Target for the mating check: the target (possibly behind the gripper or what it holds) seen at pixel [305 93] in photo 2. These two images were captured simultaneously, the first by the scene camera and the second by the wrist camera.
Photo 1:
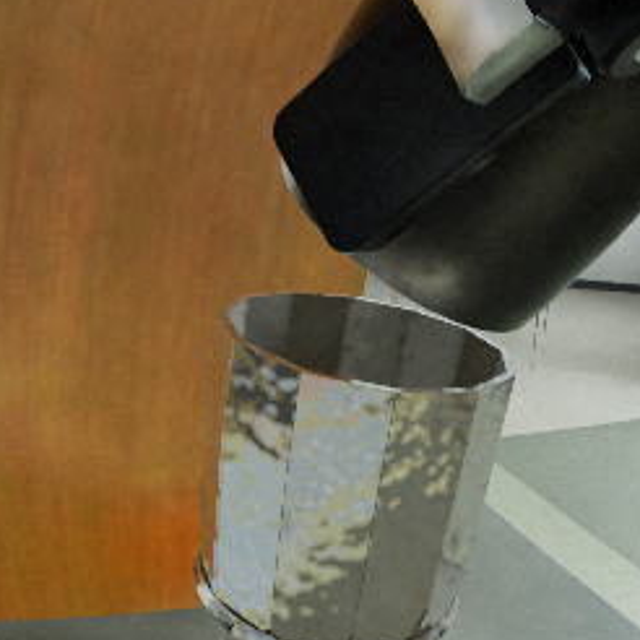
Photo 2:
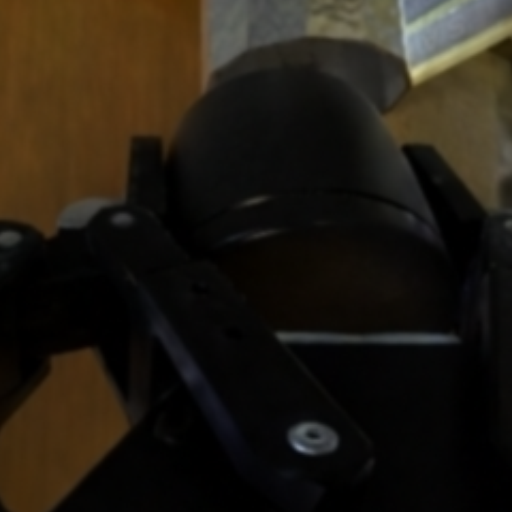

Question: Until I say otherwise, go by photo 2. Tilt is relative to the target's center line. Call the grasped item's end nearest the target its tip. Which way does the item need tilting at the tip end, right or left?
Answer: Right
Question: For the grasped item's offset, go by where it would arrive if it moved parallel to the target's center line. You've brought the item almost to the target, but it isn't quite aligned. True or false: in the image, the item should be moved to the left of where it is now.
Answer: False
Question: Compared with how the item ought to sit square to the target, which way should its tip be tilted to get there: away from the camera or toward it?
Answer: Toward it
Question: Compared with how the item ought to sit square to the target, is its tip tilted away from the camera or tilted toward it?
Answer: Away from the camera
